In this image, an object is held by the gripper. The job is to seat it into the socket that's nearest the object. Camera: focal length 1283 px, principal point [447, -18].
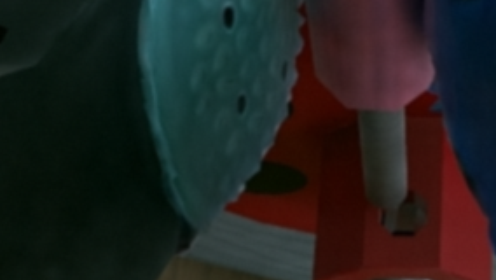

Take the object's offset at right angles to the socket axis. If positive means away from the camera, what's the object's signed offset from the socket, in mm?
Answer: +2 mm

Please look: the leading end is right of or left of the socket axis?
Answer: left

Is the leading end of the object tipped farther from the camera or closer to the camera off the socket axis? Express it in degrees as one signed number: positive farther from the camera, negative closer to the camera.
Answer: -5.7
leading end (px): [386, 197]
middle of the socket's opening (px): [403, 212]
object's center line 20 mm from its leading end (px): [381, 113]
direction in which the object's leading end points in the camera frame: [-0.01, 0.59, 0.81]
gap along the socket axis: 1 mm
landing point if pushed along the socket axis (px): [386, 200]
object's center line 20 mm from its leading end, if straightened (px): [383, 129]
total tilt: 5.8 degrees
